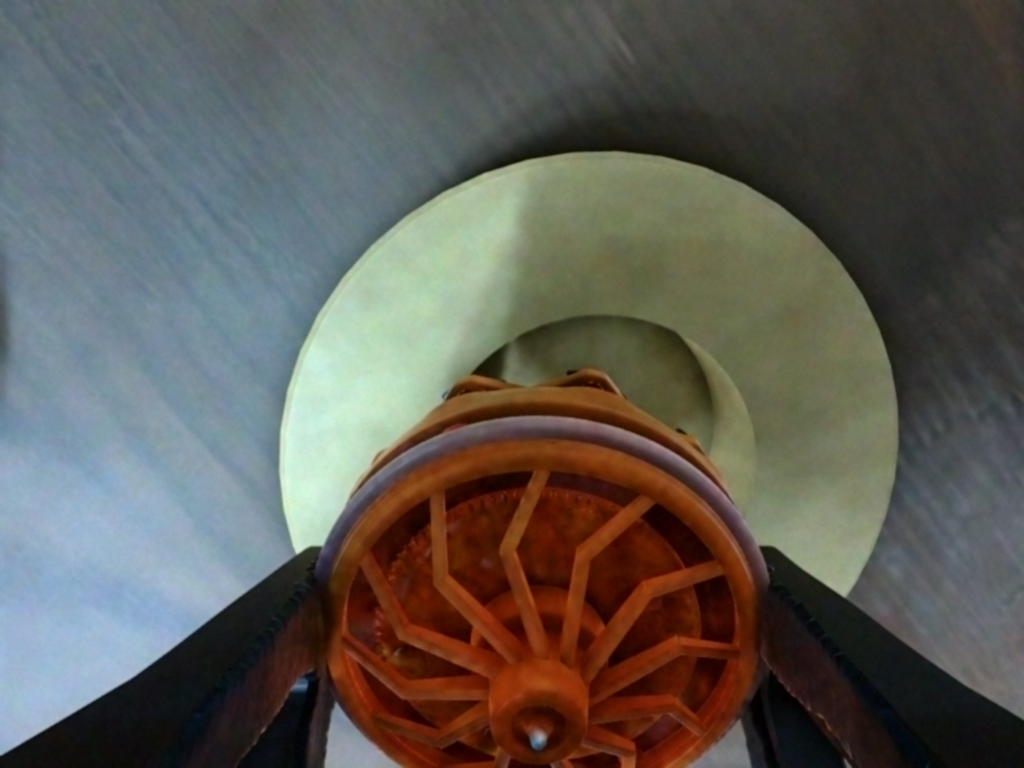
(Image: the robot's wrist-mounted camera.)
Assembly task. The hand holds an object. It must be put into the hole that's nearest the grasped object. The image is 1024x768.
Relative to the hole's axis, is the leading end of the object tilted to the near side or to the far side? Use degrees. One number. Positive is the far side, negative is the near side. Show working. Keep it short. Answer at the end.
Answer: Leading end at (539,532)
30 mm back along its center line: (538,687)
If it were straight, that would be at (567,663)
The difference has a component of 15.6 px to the far side
At about 8.58 px/mm, that's 15.6 / 8.58 = 1.8 mm
Its tail end leans asin(1.8 / 30) = 3° that way, so its leading end points to the near side
Answer: -3
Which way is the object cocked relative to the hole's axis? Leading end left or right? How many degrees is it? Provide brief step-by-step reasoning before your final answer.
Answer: Leading end at (539,532)
30 mm back along its center line: (538,687)
If it were straight, that would be at (567,663)
The difference has a component of 35.1 px left
At about 9.85 px/mm, that's 35.1 / 9.85 = 3.6 mm
Its tail end leans asin(3.6 / 30) = 7° that way, so its leading end points right
Answer: 7° right
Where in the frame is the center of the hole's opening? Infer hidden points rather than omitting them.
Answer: (595,476)
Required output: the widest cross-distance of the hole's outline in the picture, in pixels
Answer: 327
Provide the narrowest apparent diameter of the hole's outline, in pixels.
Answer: 302
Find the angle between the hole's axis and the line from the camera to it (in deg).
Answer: 23
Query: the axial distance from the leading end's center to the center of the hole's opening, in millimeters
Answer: 20.2
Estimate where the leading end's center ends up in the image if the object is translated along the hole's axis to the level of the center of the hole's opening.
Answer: (528,478)
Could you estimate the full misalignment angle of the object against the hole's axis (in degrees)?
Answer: 8
